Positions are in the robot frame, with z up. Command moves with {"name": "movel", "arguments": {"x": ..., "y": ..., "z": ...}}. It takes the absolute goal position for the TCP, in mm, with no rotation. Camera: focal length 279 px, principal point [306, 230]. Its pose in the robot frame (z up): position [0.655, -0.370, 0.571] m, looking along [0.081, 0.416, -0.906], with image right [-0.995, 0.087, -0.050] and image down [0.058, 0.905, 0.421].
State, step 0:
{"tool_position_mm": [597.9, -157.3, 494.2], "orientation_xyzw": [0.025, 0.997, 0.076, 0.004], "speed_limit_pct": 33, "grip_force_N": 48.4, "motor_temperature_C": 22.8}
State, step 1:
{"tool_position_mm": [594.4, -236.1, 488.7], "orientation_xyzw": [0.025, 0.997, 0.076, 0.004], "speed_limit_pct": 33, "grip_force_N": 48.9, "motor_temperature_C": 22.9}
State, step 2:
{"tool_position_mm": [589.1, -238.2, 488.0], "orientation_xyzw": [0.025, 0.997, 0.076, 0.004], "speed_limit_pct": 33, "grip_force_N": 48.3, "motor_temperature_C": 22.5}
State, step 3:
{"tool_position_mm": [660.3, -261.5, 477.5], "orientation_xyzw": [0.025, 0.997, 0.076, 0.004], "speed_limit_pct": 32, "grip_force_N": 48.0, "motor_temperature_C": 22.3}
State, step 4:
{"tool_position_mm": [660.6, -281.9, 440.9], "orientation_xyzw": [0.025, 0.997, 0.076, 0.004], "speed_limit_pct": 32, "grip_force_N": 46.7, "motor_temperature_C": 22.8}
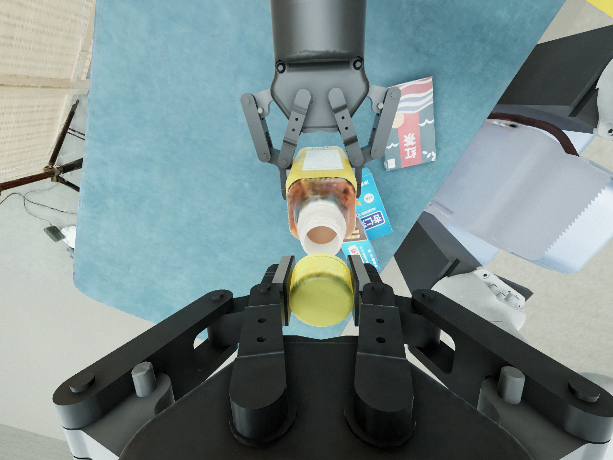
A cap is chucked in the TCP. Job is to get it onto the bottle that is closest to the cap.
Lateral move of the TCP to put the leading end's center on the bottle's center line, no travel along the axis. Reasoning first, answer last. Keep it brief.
Now at [660.6, -281.9, 440.9]
Move by [-0.7, -6.0, 0.0]
x: 660.6 - 0.7 = 659.9
y: -281.9 - 6.0 = -287.9
z: 440.9 + 0.0 = 440.9
Final answer: {"name": "movel", "arguments": {"x": 659.9, "y": -287.9, "z": 440.9}}
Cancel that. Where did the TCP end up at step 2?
[589.1, -238.2, 488.0]
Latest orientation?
[0.025, 0.997, 0.076, 0.004]
